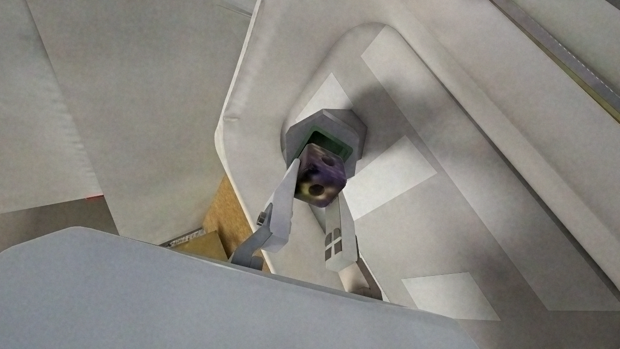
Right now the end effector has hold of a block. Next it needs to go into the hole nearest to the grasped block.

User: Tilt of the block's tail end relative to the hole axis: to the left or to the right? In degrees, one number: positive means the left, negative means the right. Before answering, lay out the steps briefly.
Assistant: Leading end at (316, 163)
30 mm back along its center line: (316, 186)
If it were straight, that would be at (316, 179)
The difference has a component of 0.6 px to the right
At about 1.34 px/mm, that's 0.6 / 1.34 = 0.4 mm
Its tail end leans asin(0.4 / 30) = 1° that way, so its leading end points to the left
Answer: -1

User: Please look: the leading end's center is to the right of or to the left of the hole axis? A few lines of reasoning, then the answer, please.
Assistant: Leading end at (316, 163), hole at (321, 156)
Gap along the axis ≈ 16.9 mm
Pushed straight in, it lands at (316, 156)
Its miss has a component of 4.5 px to the left
Scale that way ≈ 1.05 px/mm
Offset = 4.5 / 1.05 = 4.3 mm
Answer: left

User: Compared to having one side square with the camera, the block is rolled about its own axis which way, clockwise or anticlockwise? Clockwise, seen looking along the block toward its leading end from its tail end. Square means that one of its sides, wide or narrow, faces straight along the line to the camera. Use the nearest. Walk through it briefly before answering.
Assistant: Across its leading end, its midline runs from (299, 155) to (332, 170)
Square to the camera, that would run from (297, 163) to (335, 163)
So it's rolled about 31° clockwise
Answer: clockwise

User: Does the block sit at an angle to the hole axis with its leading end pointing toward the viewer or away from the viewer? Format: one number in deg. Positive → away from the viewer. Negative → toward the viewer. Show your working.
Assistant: If it were straight, the block would be seen about 23° from end-on
It's seen about 36° from end-on
Its tail end leans 36 - 23 = 13° away from the viewer, so its leading end points toward the viewer
Answer: -13

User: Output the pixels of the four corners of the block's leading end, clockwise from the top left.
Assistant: (309, 140), (343, 157), (322, 182), (291, 168)

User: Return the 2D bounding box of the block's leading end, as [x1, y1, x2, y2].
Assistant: [291, 140, 343, 182]

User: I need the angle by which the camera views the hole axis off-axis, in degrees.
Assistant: 21

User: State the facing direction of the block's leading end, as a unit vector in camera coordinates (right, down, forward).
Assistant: [0.02, -0.63, 0.78]
